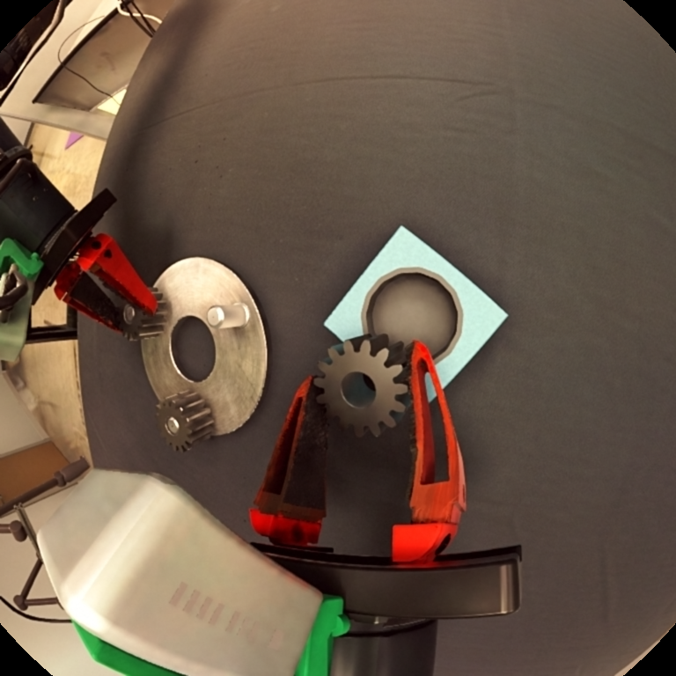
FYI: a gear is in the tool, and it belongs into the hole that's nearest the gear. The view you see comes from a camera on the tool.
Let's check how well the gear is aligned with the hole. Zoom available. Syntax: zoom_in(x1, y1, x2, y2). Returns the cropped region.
zoom_in(200, 150, 550, 500)
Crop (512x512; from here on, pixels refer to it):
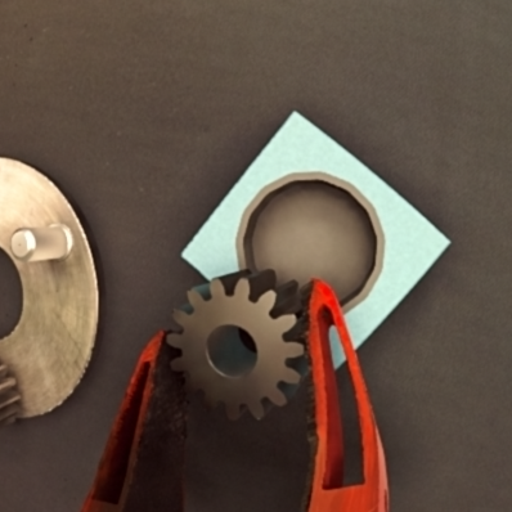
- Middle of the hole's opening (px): (309, 247)
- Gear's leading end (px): (260, 331)
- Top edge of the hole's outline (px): (309, 178)
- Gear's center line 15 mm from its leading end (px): (244, 342)
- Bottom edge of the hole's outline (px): (307, 315)
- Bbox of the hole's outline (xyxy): [243, 179, 376, 314]
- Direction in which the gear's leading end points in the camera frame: [0.44, -0.11, 0.89]
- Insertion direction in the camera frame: [0.31, -0.10, 0.94]
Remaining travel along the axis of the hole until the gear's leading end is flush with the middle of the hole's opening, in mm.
Hard to tell when looking along the axis: probably 0 to 11 mm. A side view would settle it.
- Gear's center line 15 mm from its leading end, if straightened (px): (250, 343)
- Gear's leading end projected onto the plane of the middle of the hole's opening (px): (263, 327)
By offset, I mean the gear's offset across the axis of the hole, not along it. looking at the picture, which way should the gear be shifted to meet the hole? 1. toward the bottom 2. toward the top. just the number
2
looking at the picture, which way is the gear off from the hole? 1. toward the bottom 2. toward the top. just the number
1
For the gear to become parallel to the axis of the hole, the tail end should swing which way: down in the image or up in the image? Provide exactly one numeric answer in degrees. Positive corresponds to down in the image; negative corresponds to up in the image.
0
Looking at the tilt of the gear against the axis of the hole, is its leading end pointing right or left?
Right
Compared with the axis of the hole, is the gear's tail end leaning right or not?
No
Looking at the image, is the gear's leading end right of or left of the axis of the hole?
Left
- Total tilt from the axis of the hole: 8°
